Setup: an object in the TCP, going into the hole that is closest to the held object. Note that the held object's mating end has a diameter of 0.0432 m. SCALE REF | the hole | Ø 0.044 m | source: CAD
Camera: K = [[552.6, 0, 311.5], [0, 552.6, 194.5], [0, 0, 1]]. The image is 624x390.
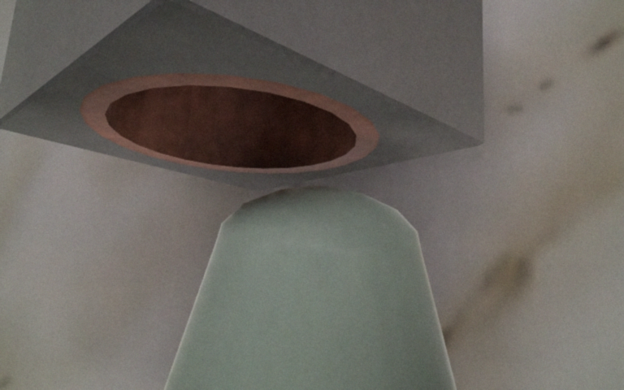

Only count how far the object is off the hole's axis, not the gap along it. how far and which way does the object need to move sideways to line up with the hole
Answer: 16 mm left

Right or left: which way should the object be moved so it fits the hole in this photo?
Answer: left

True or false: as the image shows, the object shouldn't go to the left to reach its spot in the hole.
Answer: False

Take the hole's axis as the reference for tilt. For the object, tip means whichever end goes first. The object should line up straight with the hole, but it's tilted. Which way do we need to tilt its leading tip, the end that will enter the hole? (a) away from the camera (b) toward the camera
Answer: a

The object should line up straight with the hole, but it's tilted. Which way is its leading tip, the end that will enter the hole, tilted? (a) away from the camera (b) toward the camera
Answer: b

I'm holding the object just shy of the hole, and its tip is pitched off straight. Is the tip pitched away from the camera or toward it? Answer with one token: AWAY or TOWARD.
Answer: TOWARD
